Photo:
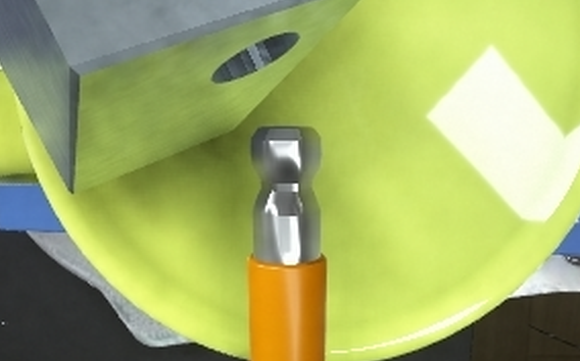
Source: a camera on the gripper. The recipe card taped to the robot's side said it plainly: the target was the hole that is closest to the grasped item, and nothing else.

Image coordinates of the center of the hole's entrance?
(255, 58)

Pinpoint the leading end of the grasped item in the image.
(285, 126)

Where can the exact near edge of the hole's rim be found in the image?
(249, 46)

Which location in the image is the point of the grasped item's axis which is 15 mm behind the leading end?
(286, 289)

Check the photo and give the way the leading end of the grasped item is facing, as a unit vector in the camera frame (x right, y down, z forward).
[0.00, -0.94, -0.33]

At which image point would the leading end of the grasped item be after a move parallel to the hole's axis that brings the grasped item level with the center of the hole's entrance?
(256, 60)

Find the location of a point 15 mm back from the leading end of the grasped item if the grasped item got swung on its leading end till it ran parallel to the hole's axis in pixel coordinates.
(355, 280)

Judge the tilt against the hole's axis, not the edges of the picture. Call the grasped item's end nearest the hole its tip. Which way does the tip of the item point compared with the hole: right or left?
Right

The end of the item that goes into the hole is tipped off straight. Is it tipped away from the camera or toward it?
toward
